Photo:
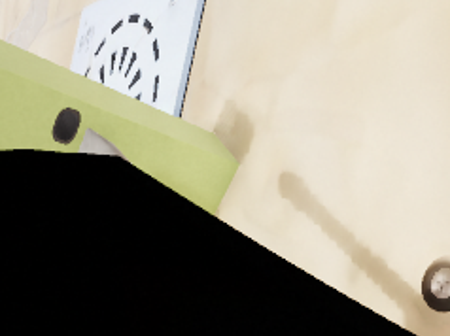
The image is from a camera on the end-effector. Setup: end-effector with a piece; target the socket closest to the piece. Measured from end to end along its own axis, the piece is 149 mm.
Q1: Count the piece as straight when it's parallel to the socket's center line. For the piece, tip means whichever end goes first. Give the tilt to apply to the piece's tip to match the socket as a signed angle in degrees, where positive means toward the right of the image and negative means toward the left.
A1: +14°

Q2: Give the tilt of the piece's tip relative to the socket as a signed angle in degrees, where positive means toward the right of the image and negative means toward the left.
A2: -14°

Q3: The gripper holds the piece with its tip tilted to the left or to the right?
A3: The tip is tilted to the left.

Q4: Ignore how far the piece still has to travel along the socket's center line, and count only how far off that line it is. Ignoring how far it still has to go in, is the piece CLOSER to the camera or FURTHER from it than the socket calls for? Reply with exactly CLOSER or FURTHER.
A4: CLOSER

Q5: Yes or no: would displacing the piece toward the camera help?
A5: No
